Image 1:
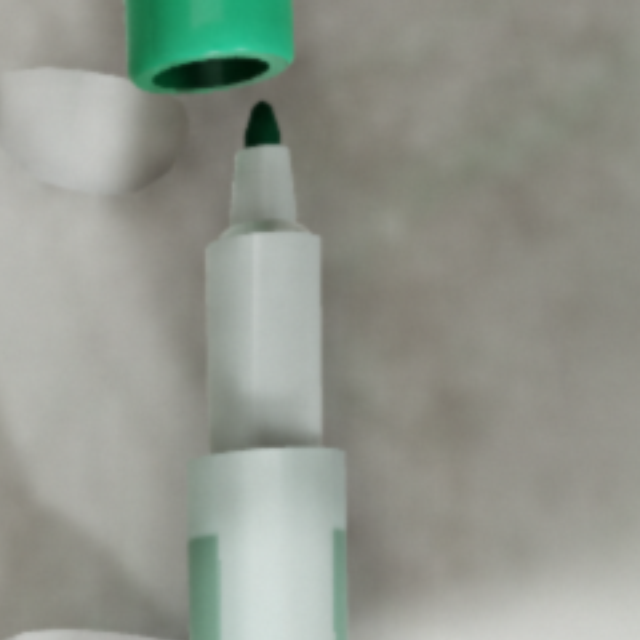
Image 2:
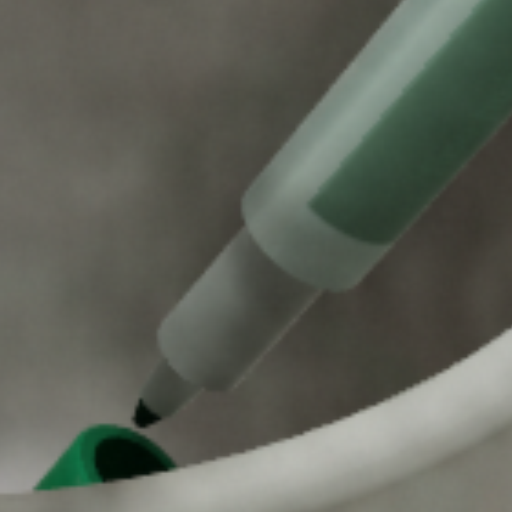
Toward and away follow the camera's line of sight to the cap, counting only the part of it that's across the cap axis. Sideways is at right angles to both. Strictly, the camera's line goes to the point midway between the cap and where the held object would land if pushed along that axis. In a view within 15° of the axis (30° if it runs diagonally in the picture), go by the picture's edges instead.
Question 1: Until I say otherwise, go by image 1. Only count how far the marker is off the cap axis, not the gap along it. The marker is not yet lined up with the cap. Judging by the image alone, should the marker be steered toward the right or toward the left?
Toward the left
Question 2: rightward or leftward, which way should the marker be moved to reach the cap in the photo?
leftward
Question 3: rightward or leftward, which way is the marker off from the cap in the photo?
rightward
